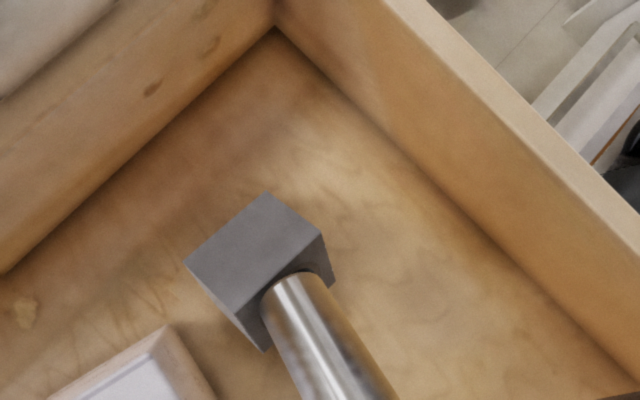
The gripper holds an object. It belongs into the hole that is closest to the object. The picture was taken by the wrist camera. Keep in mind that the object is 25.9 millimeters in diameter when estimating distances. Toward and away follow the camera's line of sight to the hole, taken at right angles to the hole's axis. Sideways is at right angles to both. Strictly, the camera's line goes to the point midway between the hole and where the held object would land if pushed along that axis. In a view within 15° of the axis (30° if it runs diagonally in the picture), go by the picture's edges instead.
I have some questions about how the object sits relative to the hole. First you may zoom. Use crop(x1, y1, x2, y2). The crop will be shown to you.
crop(160, 130, 430, 400)
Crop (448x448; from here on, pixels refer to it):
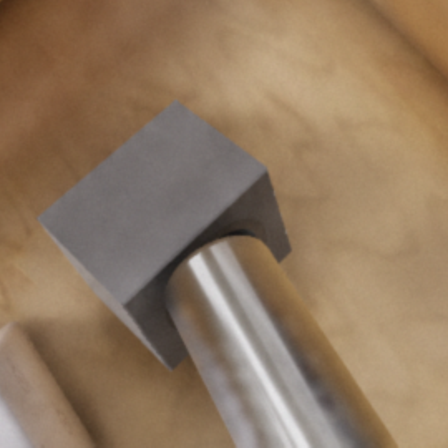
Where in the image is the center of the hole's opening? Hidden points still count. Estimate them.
(218, 275)
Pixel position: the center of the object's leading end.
(215, 273)
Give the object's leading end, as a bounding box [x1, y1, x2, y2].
[162, 231, 265, 313]
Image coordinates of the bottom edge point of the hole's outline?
(181, 318)
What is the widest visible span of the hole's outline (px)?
112 px
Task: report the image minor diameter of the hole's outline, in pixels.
51 px
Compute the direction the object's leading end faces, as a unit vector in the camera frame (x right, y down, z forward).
[-0.46, -0.60, 0.65]
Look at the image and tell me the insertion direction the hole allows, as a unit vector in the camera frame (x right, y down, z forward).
[-0.70, -0.48, 0.53]
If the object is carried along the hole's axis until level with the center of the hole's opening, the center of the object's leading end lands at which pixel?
(197, 258)
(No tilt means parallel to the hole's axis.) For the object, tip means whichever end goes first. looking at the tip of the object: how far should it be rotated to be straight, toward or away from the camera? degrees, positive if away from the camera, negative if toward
-7°
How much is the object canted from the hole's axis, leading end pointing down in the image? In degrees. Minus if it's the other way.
-15
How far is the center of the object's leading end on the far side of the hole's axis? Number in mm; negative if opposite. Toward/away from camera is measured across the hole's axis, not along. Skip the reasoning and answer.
-13.2
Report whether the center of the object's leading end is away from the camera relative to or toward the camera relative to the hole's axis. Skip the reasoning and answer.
Toward
